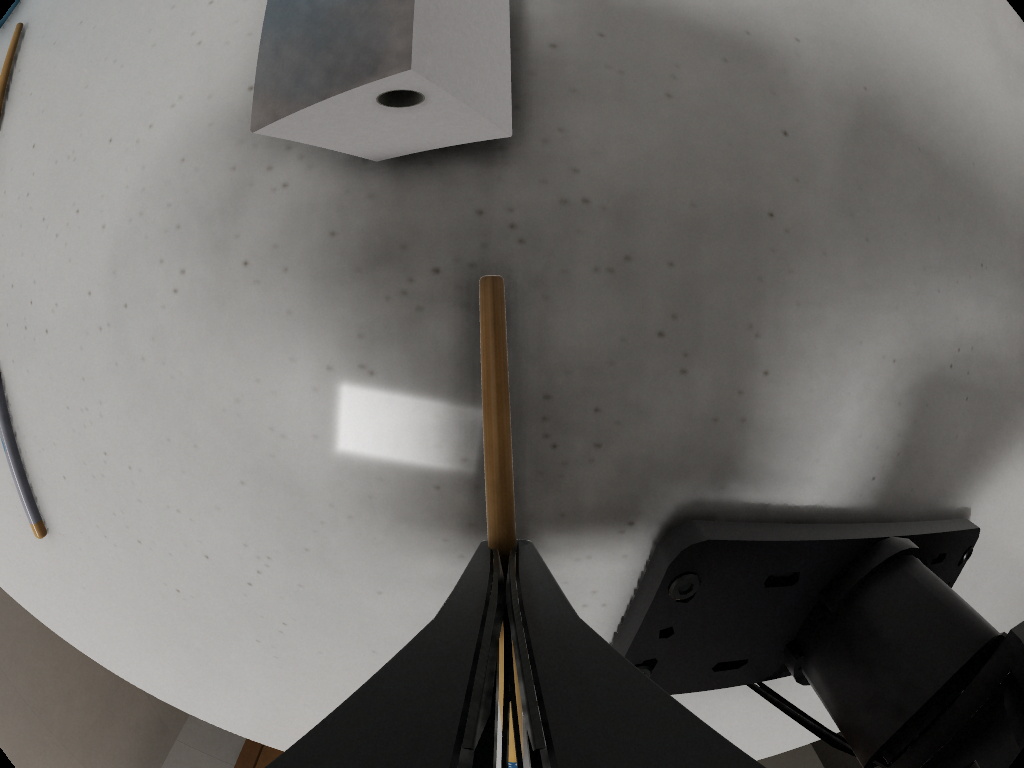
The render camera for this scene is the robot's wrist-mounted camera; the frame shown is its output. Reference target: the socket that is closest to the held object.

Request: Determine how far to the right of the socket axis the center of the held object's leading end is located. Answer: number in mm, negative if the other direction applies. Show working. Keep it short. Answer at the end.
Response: Leading end at (491, 275), socket at (400, 99)
Gap along the axis ≈ 27.5 mm
Pushed straight in, it lands at (488, 119)
Its miss has a component of 88.0 px to the right
Scale that way ≈ 6.36 px/mm
Offset = 88.0 / 6.36 = 13.8 mm
Answer: 13.8
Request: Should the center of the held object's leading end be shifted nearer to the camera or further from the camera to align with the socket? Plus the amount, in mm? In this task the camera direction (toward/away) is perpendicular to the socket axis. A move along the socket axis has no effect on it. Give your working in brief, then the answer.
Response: Leading end at (491, 275), socket at (400, 99)
Gap along the axis ≈ 27.5 mm
Pushed straight in, it lands at (488, 119)
Its miss has a component of 23.0 px further from the camera
Scale that way ≈ 2.19 px/mm
Offset = 23.0 / 2.19 = 10.5 mm
Answer: Nearer, 10.5 mm
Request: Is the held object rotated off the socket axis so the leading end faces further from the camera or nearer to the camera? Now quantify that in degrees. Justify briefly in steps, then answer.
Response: If it were straight, the held object would be seen about 91° from end-on
It's seen about 93° from end-on
Its tail end leans 93 - 91 = 2° further from the camera, so its leading end points nearer to the camera
Answer: Nearer, 2°
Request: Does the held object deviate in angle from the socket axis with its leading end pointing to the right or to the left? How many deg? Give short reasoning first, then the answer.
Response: Leading end at (491, 275)
50 mm back along its center line: (501, 526)
If it were straight, that would be at (499, 532)
The difference has a component of 2.9 px to the right
At about 4.88 px/mm, that's 2.9 / 4.88 = 0.6 mm
Its tail end leans asin(0.6 / 50) = 1° that way, so its leading end points to the left
Answer: Left, 1°
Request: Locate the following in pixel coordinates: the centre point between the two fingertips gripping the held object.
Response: (503, 564)
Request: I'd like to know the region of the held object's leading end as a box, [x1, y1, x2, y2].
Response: [478, 274, 503, 276]
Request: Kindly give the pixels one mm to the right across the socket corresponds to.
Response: 6.8
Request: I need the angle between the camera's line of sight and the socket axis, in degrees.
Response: 67°
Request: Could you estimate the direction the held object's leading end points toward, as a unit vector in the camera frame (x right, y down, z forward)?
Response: [-0.02, -0.95, -0.30]
